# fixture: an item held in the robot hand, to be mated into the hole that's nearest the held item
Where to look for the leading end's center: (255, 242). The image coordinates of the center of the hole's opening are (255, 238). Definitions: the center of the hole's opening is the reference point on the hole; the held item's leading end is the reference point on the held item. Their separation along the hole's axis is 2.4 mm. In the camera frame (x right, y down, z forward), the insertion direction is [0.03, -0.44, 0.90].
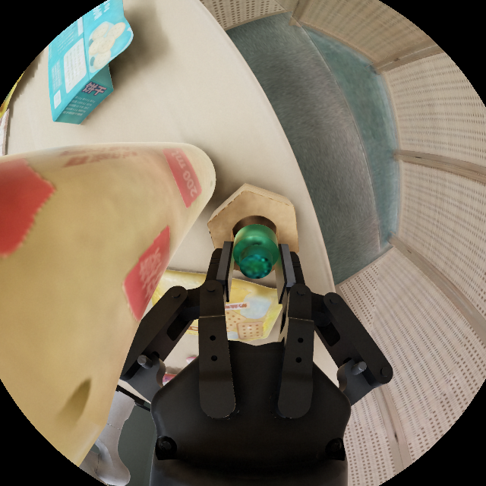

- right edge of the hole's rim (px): (279, 236)
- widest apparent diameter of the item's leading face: 43 px
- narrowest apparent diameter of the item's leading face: 35 px
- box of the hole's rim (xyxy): [230, 215, 279, 259]
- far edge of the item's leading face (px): (257, 258)
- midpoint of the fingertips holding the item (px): (255, 258)
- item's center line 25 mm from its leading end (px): (255, 264)
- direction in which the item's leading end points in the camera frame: [0.06, -0.56, 0.83]
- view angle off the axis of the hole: 25°
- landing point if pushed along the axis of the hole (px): (255, 240)
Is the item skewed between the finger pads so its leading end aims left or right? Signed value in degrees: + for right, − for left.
1
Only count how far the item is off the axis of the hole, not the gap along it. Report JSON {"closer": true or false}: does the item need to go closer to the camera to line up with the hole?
{"closer": true}
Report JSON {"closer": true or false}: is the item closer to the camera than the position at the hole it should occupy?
{"closer": false}
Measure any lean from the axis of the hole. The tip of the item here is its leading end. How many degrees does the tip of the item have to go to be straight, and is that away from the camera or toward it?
8°, away from the camera
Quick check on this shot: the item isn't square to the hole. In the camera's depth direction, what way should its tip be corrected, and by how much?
Away from the camera, 8°
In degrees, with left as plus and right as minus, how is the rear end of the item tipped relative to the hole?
+3°
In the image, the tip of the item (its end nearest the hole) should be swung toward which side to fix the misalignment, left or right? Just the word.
left
